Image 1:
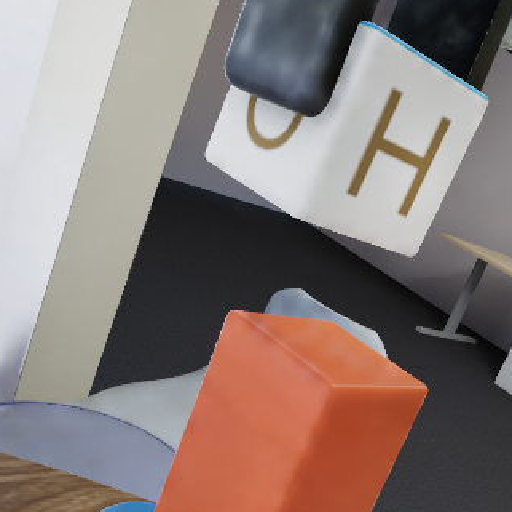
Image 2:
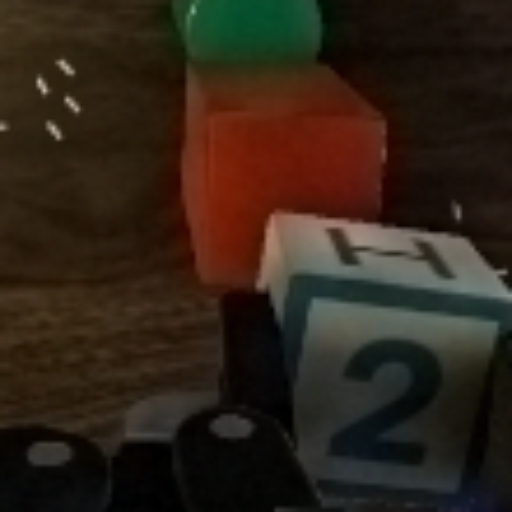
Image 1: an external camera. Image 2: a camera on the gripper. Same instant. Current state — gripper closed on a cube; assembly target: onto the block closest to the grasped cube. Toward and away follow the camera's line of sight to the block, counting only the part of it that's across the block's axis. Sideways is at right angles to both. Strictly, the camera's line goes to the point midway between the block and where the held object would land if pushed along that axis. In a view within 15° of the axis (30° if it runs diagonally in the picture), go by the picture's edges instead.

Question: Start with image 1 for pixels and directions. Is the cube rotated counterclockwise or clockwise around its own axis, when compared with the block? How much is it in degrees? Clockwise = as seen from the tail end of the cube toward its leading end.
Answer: Clockwise, 6°
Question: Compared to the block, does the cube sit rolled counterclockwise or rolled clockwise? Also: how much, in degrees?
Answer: Clockwise, 6°
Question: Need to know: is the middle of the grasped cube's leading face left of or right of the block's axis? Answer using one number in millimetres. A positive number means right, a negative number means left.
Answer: -13.5
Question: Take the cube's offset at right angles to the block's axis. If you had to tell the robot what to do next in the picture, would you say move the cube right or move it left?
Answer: I'd say move it right.
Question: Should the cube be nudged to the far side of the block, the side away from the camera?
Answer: No
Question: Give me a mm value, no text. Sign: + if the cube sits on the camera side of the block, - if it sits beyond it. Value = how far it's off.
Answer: -2.8
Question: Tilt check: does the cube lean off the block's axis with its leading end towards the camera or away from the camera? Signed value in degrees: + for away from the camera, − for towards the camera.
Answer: -1
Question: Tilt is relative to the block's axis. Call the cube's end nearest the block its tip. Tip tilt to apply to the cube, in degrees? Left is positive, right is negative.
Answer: -2°
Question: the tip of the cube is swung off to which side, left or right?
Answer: left
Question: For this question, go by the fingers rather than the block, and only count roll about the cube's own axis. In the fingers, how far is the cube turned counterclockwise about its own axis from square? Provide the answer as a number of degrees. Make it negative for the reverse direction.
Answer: -6
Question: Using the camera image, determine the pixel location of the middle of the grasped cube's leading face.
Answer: (309, 209)
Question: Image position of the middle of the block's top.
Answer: (332, 348)
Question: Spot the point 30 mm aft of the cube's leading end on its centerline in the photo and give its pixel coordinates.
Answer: (379, 46)
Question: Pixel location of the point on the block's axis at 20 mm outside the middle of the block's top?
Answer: (373, 250)
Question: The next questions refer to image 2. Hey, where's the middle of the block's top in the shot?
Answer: (293, 202)
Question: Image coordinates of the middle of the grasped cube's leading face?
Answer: (352, 318)
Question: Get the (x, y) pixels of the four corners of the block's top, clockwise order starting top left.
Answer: (207, 110), (389, 117), (373, 290), (198, 286)
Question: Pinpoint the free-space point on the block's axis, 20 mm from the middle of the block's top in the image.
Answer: (312, 238)
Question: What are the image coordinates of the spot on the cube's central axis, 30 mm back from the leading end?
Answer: (386, 398)
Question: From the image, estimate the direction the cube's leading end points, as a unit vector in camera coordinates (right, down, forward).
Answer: [-0.02, -0.28, 0.96]
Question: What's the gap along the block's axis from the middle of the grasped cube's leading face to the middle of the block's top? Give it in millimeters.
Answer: 21.8 mm
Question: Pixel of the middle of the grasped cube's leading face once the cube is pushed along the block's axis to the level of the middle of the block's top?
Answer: (328, 272)
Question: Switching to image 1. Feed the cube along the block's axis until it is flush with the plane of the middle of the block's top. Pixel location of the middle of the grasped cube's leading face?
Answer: (267, 317)
